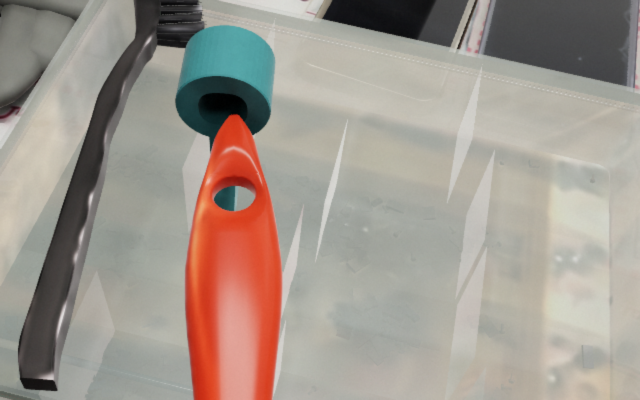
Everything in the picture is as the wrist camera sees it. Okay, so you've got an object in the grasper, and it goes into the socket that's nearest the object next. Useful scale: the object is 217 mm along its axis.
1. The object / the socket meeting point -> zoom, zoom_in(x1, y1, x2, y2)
zoom_in(140, 50, 330, 240)
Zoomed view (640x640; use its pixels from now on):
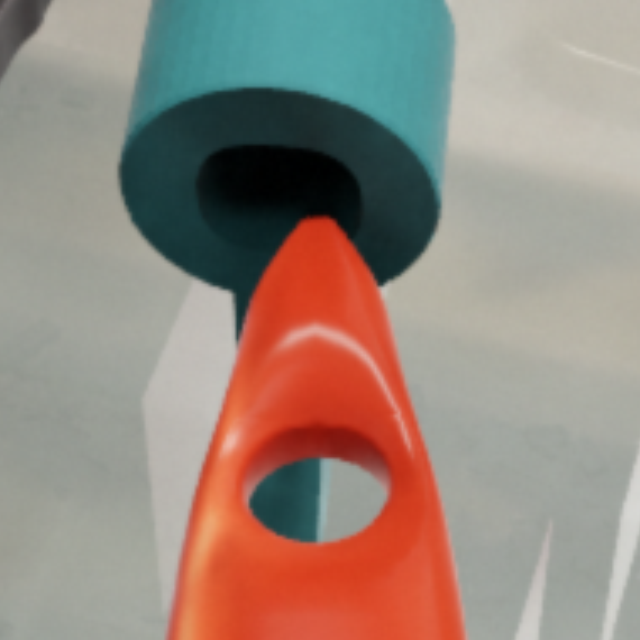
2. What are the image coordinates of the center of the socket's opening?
(279, 200)
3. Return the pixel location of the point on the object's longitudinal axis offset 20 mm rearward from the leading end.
(318, 428)
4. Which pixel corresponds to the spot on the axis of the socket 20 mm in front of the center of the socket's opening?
(250, 399)
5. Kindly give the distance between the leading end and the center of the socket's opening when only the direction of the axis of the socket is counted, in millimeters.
0.5
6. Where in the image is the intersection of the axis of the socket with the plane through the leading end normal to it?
(279, 205)
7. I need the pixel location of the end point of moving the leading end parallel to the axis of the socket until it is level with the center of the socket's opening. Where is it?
(319, 224)
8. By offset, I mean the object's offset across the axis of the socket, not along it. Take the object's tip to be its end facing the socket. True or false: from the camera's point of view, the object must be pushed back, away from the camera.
False
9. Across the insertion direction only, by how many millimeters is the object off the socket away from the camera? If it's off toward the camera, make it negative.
+2.2 mm
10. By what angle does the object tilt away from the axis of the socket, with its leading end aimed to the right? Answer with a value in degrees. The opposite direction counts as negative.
-5
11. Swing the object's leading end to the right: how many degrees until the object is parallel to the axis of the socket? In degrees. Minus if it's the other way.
5
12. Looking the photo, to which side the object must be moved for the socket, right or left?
Left
